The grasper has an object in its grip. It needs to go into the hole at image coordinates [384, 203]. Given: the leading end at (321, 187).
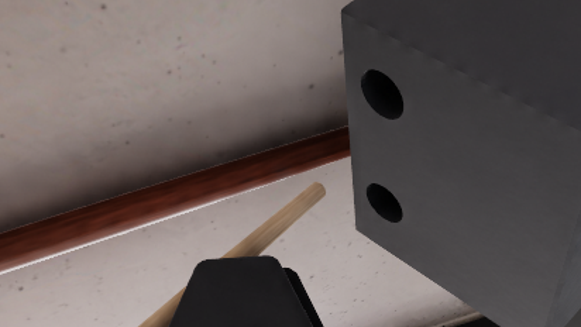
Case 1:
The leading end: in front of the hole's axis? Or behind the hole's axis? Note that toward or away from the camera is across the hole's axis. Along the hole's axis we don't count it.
behind

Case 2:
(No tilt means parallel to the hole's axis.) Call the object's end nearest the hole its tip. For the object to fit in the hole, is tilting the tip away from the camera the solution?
Yes

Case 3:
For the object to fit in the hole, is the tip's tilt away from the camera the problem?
No
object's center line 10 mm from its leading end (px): (283, 219)
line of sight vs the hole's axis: 60°
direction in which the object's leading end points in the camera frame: [0.72, -0.65, 0.25]
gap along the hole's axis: 5 mm
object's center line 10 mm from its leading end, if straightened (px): (284, 217)
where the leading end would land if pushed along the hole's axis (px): (338, 173)
